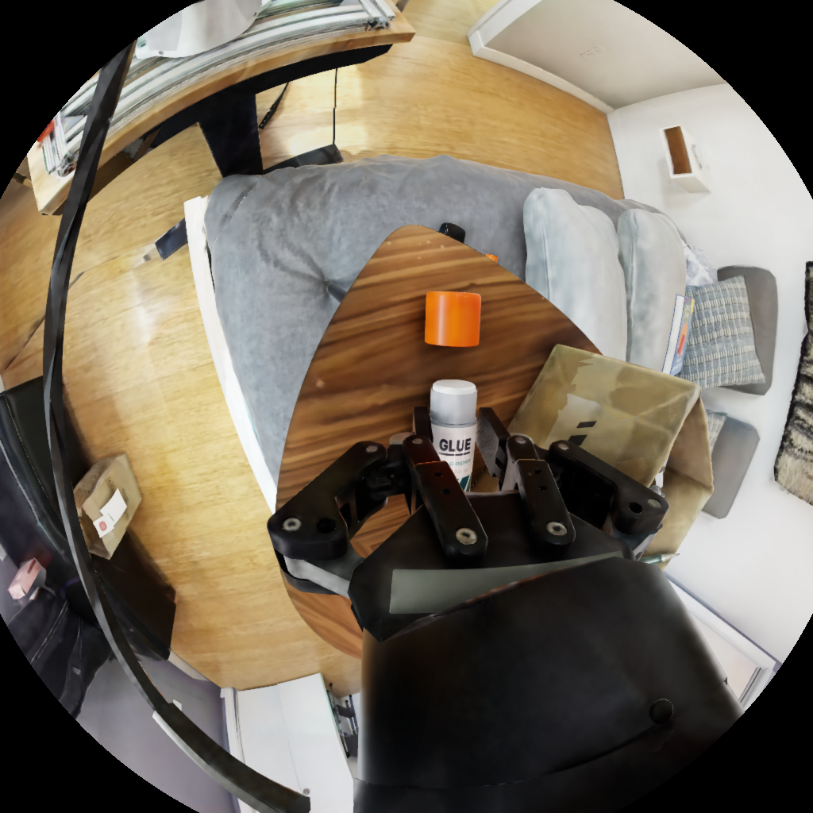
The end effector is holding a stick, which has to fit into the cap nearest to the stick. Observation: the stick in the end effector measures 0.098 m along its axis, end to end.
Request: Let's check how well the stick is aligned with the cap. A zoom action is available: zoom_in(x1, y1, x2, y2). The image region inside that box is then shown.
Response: zoom_in(330, 300, 510, 480)
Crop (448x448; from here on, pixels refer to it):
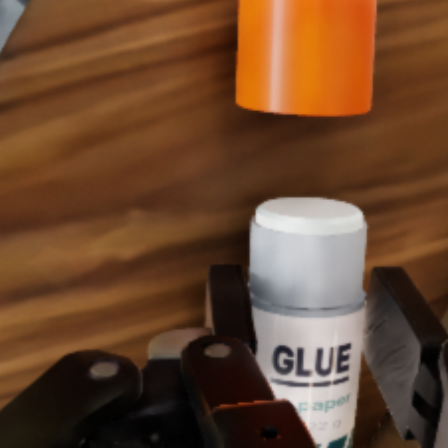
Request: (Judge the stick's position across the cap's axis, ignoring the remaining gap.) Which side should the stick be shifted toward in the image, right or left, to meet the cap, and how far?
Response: Left, 2.4 mm
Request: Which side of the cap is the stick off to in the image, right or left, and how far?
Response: Right, 2.4 mm
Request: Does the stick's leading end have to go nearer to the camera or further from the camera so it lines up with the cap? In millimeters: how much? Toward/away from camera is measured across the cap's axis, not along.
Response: Unclear from this view: probably between 11.0 mm nearer and 3.0 mm further. A closer look or another angle would help.
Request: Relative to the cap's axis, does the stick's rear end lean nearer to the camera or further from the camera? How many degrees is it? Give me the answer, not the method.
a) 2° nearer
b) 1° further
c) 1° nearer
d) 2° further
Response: a
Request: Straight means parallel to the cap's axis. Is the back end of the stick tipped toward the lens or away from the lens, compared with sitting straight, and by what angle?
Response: Toward the lens, 2°
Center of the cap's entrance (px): (303, 105)
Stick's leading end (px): (310, 206)
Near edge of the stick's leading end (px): (309, 218)
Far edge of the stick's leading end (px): (310, 195)
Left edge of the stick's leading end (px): (255, 203)
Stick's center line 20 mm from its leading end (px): (305, 297)
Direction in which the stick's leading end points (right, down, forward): [0.01, -0.96, -0.29]
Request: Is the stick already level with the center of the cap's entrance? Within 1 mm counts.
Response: No
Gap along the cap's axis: 21.2 mm
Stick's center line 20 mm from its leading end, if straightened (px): (304, 295)
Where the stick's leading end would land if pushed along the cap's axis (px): (315, 105)
